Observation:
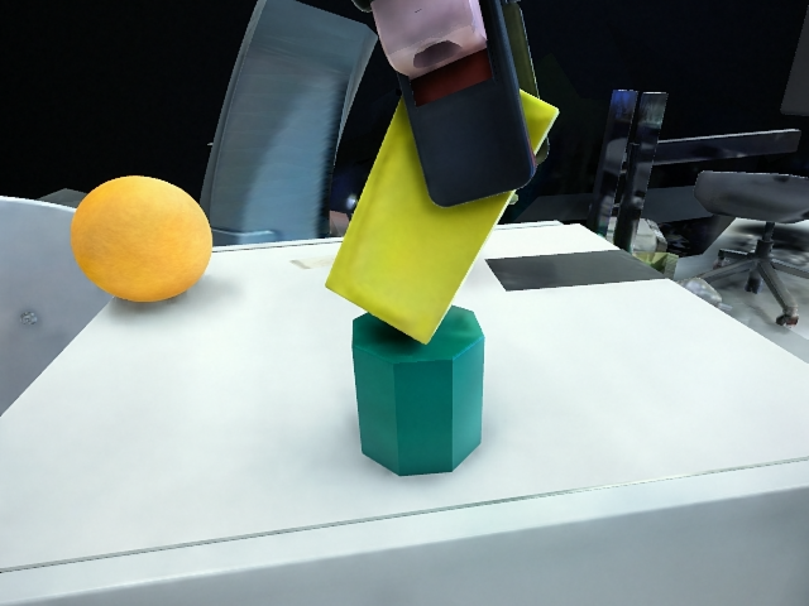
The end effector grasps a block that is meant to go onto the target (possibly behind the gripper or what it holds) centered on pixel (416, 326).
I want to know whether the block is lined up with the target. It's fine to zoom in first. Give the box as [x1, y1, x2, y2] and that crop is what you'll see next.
[250, 110, 530, 390]
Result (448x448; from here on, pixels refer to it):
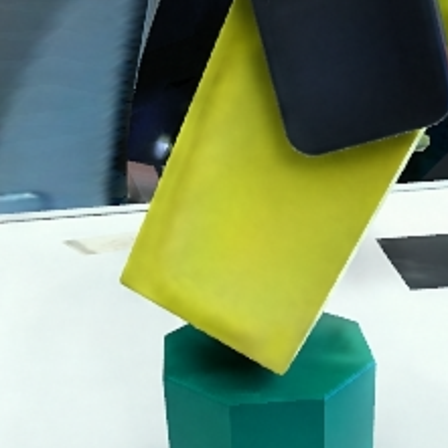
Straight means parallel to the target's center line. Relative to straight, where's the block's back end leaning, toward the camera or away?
It's leaning toward the camera.
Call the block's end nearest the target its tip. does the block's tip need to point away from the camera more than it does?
no
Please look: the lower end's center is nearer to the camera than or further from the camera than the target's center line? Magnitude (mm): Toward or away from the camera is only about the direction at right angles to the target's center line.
Nearer, 3.4 mm
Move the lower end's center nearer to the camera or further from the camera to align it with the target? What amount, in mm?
Further, 3.4 mm
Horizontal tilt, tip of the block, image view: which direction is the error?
Left
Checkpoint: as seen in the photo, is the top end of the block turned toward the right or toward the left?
right
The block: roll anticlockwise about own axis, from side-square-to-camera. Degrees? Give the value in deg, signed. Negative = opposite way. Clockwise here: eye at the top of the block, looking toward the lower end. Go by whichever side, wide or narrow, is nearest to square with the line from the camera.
-8
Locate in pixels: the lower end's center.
(228, 299)
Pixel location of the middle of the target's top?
(266, 345)
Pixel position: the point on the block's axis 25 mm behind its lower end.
(291, 171)
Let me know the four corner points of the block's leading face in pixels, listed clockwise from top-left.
(115, 283), (185, 235), (323, 312), (281, 379)
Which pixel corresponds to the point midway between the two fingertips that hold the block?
(402, 115)
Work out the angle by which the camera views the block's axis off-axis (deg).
64 deg
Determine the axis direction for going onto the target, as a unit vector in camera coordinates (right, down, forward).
[0.04, 0.90, 0.43]
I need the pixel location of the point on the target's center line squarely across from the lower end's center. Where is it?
(264, 289)
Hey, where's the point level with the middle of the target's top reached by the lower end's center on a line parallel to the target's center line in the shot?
(231, 356)
